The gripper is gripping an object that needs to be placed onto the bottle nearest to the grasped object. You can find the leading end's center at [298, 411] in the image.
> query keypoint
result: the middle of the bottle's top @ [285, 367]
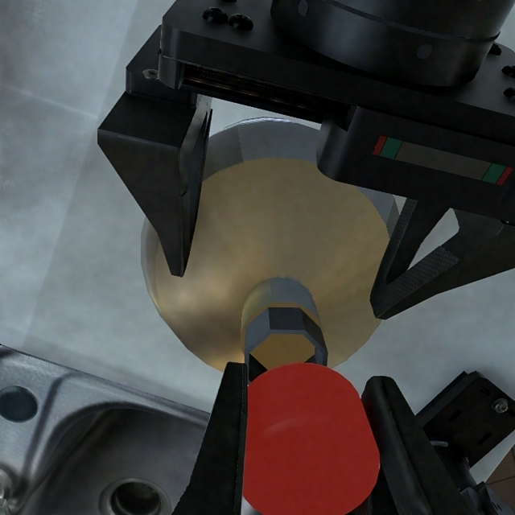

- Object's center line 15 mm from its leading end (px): [305, 457]
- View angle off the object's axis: 40.8 deg
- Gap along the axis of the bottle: 21.4 mm
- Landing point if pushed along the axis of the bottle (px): [291, 367]
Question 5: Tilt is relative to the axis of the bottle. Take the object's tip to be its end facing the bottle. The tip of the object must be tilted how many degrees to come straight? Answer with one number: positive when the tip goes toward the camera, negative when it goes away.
-4.1°
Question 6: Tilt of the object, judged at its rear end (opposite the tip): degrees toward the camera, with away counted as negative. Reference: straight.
-4.1°
